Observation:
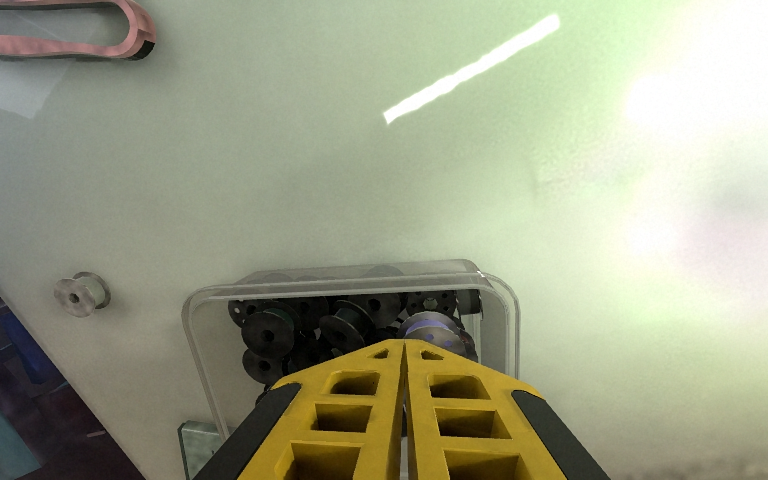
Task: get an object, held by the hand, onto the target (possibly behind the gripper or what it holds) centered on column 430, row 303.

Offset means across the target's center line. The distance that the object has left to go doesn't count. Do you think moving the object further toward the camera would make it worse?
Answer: Yes
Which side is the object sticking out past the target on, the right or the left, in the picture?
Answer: left
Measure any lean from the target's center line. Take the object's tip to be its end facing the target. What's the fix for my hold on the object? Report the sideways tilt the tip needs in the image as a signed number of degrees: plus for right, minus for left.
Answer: 4°
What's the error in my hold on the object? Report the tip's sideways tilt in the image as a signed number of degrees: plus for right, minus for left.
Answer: -4°
